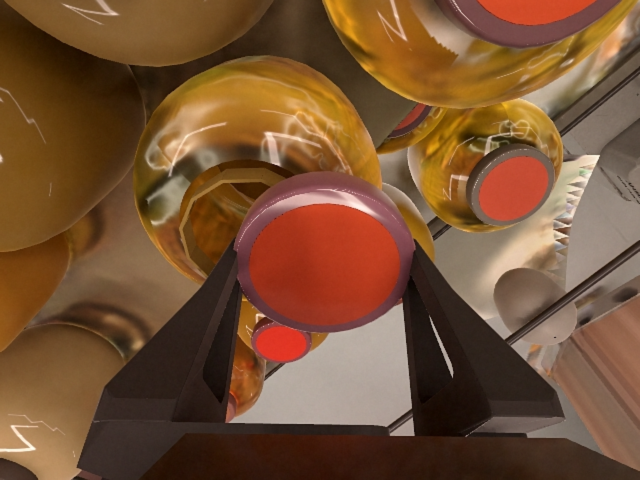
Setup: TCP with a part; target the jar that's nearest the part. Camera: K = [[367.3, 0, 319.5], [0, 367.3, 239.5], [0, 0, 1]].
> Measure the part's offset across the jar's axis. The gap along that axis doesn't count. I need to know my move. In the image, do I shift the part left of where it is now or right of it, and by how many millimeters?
Left of it, 32.2 mm

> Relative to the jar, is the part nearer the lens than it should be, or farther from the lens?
Nearer
